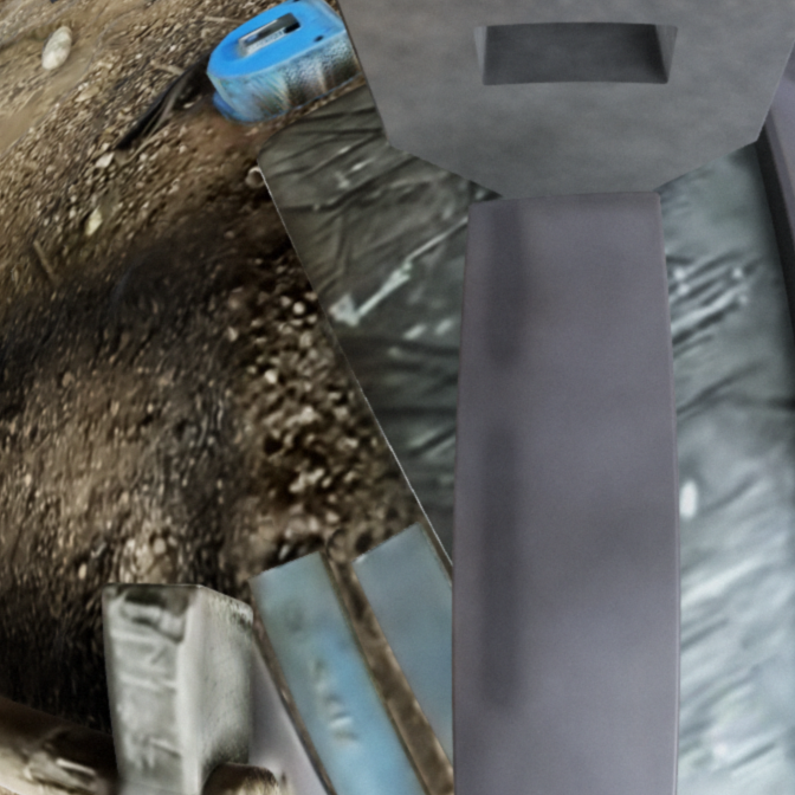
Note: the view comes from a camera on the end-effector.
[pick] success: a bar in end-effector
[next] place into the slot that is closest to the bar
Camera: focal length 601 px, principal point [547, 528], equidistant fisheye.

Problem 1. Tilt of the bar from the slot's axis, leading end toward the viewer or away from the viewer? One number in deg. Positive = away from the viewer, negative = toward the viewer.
0

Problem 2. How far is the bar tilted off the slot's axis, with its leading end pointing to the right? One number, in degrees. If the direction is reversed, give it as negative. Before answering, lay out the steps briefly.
Leading end at [565, 212]
50 mm back along its center line: [567, 596]
If it were straight, that would be at [577, 596]
The difference has a component of 9.8 px to the left
At about 8.94 px/mm, that's 9.8 / 8.94 = 1.1 mm
Its back end leans asin(1.1 / 50) = 1° that way, so its leading end points to the right
Final answer: +1

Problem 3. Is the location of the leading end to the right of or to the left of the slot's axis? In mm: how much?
left, 2.6 mm

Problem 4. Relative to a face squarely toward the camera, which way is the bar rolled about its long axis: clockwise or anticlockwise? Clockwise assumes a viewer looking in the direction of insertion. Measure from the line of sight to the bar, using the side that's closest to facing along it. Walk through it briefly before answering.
Across its leading end, its midline runs from [475, 220] to [658, 209]
Square to the camera, that would run from [474, 215] to [657, 214]
So it's rolled about 5° anticlockwise
Final answer: anticlockwise

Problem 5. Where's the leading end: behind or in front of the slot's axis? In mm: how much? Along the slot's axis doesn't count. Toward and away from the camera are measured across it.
behind, 10.0 mm

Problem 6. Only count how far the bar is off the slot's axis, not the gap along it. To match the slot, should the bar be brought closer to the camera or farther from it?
Closer

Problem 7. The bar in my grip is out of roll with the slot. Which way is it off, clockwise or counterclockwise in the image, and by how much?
Counterclockwise, by 6°.

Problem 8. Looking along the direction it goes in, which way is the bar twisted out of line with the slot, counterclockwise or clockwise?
It's twisted 6° counterclockwise out of line.

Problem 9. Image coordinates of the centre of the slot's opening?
[575, 53]

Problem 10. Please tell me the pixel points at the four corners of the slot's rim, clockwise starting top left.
[472, 27], [678, 25], [667, 84], [482, 86]

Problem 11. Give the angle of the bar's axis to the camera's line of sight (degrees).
54°

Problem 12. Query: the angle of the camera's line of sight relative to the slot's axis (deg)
38°

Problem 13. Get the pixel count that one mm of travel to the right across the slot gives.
7.2

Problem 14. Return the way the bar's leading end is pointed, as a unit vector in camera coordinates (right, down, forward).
[0.00, -0.99, 0.11]

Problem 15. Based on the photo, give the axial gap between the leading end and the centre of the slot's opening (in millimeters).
22.7 mm
